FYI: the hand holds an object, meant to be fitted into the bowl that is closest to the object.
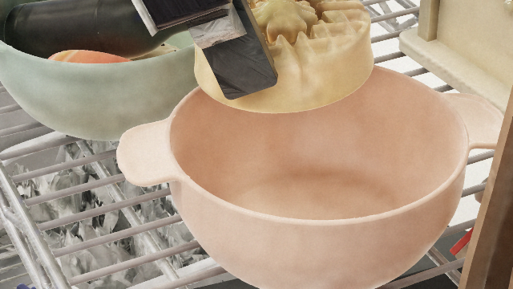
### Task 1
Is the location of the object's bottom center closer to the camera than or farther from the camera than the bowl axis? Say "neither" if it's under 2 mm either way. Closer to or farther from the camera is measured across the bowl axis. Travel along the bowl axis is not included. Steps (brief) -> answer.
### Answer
Bottom at [284, 69], bowl at [316, 131]
Gap along the axis ≈ 11.5 mm
Pushed straight in, it lands at [284, 93]
Its miss has a component of 37.0 px farther from the camera
Scale that way ≈ 1.31 px/mm
Offset = 37.0 / 1.31 = 28.2 mm
=> farther

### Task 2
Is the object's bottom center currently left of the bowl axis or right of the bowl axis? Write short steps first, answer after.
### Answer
Bottom at [284, 69], bowl at [316, 131]
Gap along the axis ≈ 11.5 mm
Pushed straight in, it lands at [284, 93]
Its miss has a component of 32.9 px left
Scale that way ≈ 2.49 px/mm
Offset = 32.9 / 2.49 = 13.2 mm
=> left

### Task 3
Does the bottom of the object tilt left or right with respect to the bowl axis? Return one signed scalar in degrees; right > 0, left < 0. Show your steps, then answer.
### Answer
Bottom at [284, 69]
20 mm back along its center line: [281, 25]
If it were straight, that would be at [284, 25]
The difference has a component of 3.7 px left
At about 2.52 px/mm, that's 3.7 / 2.52 = 1.5 mm
Its top leans asin(1.5 / 20) = 4° that way, so its bottom points right
=> 4

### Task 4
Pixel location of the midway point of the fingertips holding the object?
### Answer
[268, 56]

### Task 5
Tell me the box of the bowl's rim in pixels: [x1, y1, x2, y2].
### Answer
[170, 59, 462, 219]

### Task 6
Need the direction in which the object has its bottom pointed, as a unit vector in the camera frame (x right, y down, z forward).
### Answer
[0.08, 0.84, 0.54]

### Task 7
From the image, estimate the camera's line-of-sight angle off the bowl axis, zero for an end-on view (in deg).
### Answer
57 degrees

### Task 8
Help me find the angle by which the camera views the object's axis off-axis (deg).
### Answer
61 degrees
